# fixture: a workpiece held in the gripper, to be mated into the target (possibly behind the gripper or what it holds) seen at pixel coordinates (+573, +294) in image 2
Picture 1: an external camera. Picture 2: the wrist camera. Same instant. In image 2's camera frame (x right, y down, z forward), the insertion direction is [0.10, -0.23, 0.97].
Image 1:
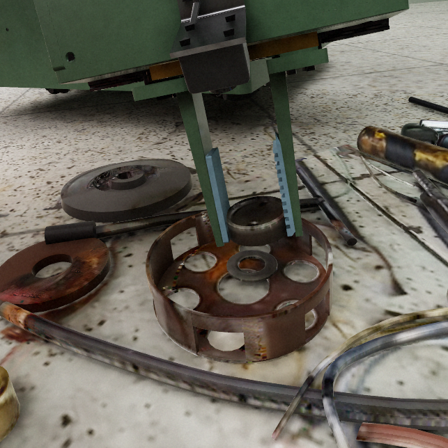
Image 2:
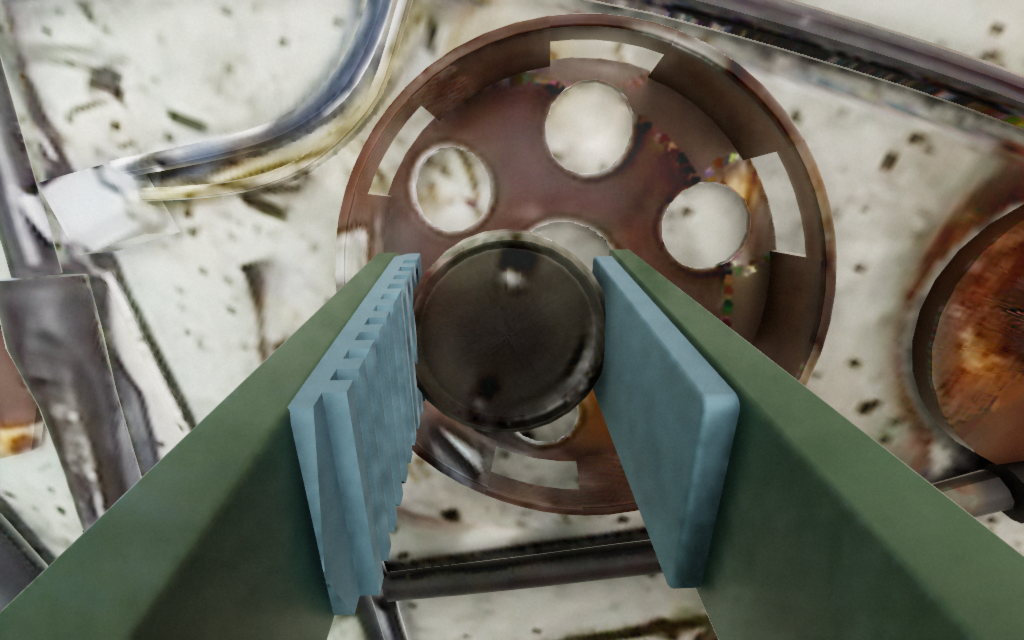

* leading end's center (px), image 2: (505, 321)
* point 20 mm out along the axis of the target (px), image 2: (576, 316)
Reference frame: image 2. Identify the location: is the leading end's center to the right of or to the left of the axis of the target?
left
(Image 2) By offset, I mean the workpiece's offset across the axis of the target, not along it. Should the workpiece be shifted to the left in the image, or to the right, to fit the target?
It should be shifted to the right.
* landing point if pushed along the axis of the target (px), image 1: (260, 248)
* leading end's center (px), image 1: (259, 228)
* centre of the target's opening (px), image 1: (237, 251)
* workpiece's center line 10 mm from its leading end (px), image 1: (256, 212)
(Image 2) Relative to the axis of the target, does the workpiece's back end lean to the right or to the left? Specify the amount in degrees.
right, 8°
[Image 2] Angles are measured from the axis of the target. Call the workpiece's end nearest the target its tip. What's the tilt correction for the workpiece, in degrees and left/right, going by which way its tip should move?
8° right
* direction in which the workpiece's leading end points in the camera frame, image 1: [0.21, 0.91, 0.35]
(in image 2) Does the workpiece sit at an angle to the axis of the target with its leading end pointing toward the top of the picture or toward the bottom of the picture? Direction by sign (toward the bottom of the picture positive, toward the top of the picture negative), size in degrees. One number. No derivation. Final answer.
-1
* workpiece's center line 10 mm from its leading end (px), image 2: (506, 337)
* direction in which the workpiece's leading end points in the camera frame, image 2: [-0.04, -0.25, 0.97]
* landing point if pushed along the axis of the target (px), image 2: (512, 307)
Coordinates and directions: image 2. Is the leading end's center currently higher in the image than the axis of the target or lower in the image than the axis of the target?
lower
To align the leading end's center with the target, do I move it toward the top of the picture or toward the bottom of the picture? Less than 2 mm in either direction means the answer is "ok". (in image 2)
up
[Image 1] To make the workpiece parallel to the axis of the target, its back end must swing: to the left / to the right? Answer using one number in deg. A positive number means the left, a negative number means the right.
-8
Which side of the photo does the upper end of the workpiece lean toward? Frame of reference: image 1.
The left.
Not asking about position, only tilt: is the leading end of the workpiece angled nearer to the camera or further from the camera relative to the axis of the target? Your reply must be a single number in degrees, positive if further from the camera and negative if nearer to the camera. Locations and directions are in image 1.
-2
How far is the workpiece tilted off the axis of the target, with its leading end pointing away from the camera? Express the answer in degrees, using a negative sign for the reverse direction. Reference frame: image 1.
-2
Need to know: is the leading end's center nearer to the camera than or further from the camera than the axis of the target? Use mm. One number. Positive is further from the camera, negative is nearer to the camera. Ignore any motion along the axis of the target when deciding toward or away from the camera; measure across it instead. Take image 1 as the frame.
1.9
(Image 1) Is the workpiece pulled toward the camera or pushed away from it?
pushed
